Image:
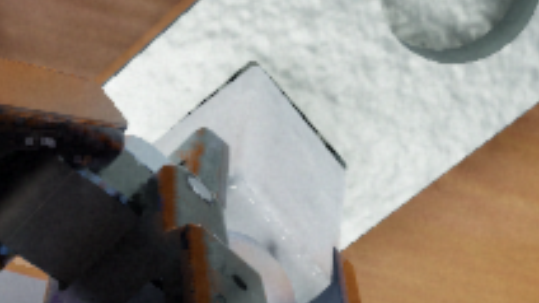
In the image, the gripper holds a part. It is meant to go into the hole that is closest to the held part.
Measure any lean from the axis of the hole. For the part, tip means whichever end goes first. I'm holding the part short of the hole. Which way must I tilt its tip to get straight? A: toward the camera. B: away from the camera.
B
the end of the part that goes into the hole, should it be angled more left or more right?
left
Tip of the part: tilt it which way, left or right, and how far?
4° to the left
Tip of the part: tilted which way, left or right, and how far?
4° to the right
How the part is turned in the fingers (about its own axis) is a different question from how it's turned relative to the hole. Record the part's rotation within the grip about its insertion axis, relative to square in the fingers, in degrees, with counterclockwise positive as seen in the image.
-7°
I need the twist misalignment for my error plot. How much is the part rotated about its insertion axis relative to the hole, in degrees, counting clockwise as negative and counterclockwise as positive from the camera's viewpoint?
-2°
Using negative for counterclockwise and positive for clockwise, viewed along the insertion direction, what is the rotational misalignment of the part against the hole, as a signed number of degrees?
+2°
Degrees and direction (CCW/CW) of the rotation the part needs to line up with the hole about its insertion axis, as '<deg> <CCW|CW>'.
2 CCW
